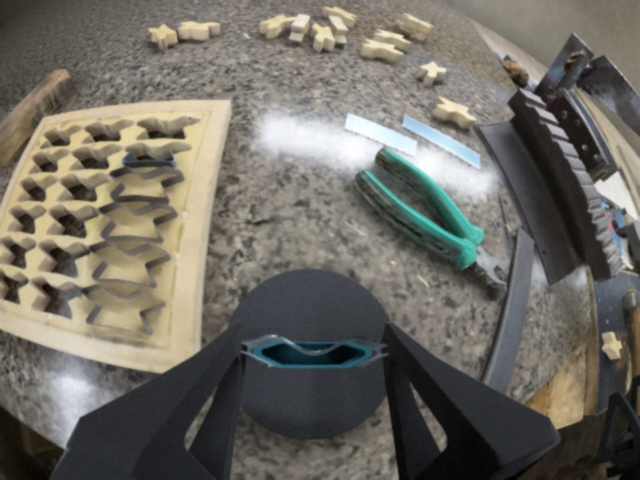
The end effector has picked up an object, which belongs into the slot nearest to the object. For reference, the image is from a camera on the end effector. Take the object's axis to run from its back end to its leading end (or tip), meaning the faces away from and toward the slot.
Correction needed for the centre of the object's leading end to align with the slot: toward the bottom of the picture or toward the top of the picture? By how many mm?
1 mm down

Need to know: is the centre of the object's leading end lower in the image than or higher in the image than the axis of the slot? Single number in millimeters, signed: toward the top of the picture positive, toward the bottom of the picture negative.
1

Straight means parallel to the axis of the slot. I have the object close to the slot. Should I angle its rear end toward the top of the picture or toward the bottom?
Bottom

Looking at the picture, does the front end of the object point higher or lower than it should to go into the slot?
lower

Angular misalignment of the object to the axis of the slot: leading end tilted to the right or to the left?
Right

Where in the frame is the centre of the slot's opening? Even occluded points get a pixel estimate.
[314, 355]

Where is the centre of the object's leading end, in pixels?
[314, 355]

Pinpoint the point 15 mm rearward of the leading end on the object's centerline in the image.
[314, 353]

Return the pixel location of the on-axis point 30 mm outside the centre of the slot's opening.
[325, 357]

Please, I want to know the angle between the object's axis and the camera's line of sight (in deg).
3

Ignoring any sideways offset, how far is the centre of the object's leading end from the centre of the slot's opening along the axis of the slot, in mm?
Can't tell exactly when looking along the axis: about 25 to 43 mm. A side view would settle it.

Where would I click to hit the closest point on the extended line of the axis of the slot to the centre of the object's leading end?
[326, 357]

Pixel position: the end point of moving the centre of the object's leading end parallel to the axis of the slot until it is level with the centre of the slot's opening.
[304, 352]
